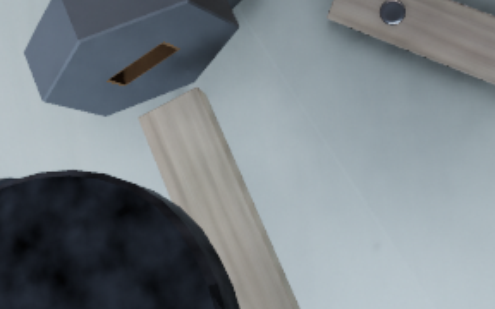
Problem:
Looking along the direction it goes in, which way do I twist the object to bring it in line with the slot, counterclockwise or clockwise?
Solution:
Twist it 11° counterclockwise.
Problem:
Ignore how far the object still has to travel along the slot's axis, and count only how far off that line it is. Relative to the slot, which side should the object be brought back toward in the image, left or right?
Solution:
Left
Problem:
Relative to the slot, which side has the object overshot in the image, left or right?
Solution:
Right
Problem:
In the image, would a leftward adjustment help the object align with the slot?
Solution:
Yes
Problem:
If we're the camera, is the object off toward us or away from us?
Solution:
toward us
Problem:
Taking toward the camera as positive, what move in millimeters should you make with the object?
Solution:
-3.1 mm
